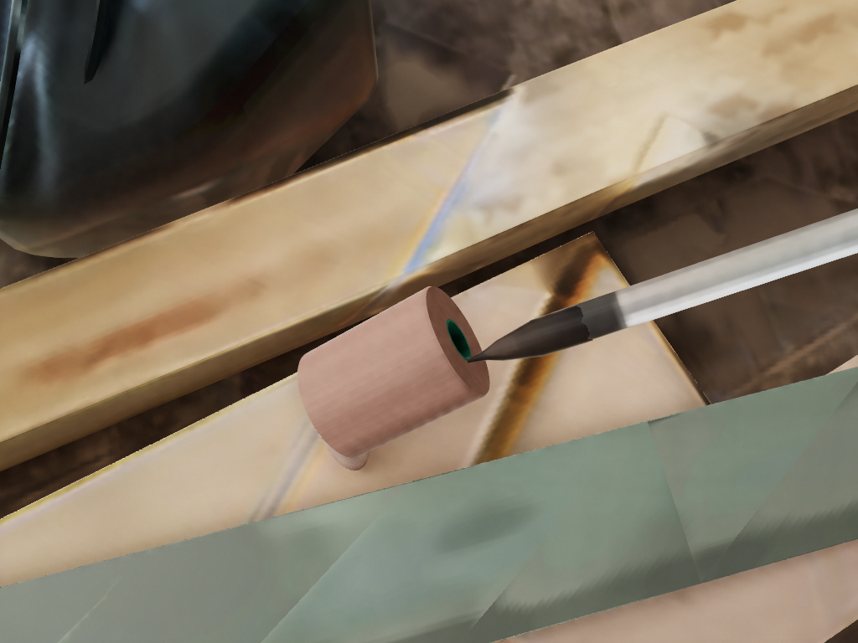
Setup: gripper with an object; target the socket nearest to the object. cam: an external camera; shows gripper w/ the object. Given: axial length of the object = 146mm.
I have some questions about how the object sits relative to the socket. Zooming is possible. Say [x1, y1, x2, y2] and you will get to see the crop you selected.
[440, 270, 640, 470]
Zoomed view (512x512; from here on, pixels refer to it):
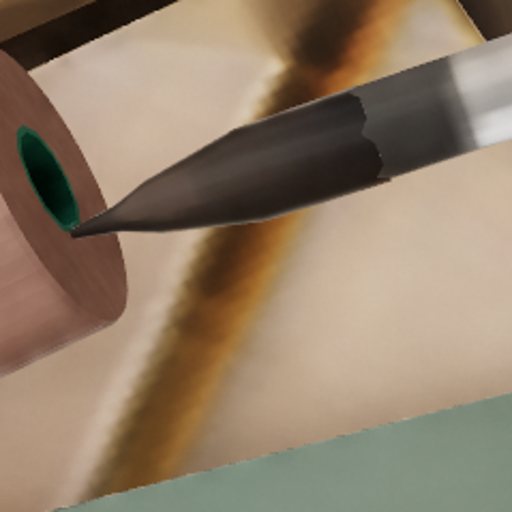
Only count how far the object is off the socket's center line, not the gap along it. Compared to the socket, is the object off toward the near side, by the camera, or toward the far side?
Toward the near side, 8.0 mm.
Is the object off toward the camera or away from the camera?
toward the camera
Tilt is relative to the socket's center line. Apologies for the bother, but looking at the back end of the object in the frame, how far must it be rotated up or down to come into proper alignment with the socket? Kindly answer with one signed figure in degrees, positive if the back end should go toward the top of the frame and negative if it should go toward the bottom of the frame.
+8.0°
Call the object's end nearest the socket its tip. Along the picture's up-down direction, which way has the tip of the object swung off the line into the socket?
Upward
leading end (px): [71, 234]
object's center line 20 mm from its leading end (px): [312, 153]
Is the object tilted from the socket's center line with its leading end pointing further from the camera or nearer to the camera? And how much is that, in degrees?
nearer, 4.3 degrees
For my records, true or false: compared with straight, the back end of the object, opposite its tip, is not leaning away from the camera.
False
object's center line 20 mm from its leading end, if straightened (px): [295, 122]
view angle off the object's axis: 77.3 degrees
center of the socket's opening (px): [48, 179]
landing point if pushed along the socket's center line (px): [49, 245]
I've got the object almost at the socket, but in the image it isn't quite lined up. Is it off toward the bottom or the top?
bottom
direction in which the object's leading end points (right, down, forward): [-0.91, 0.32, 0.25]
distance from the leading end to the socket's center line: 9.4 mm
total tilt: 9.1 degrees
